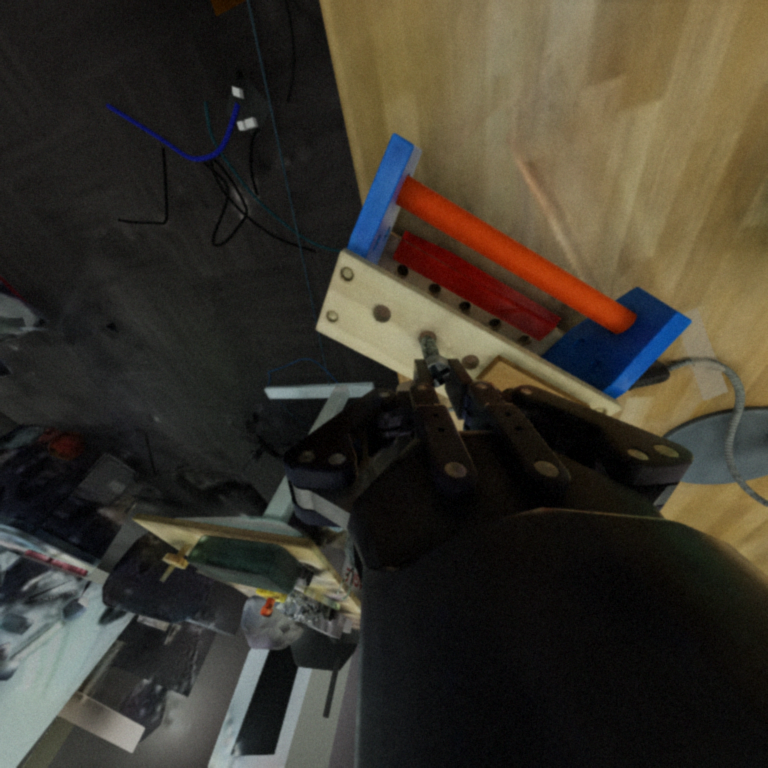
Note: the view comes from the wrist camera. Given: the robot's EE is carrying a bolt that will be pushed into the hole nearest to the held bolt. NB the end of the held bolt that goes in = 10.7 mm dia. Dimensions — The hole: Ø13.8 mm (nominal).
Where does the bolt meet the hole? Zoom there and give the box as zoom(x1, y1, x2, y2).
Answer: zoom(390, 300, 490, 400)
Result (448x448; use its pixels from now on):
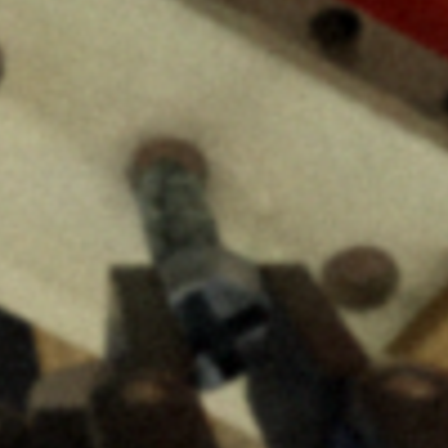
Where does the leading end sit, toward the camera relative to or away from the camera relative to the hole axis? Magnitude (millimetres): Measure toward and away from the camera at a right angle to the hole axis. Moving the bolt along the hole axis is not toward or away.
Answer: Toward, 2.2 mm
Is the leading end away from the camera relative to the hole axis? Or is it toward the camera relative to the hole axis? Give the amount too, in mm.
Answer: Toward, 2.2 mm
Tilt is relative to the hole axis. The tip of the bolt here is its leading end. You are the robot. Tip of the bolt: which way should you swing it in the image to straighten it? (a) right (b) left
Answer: a
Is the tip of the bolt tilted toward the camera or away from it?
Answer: away
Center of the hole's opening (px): (168, 174)
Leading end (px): (163, 175)
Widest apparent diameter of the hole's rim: 81 px
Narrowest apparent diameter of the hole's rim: 70 px
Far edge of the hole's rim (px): (162, 208)
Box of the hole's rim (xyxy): [128, 138, 208, 208]
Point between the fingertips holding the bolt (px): (200, 329)
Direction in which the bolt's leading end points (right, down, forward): [0.00, -0.57, 0.82]
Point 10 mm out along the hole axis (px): (163, 202)
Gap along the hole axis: 4.7 mm
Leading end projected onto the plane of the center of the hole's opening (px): (165, 162)
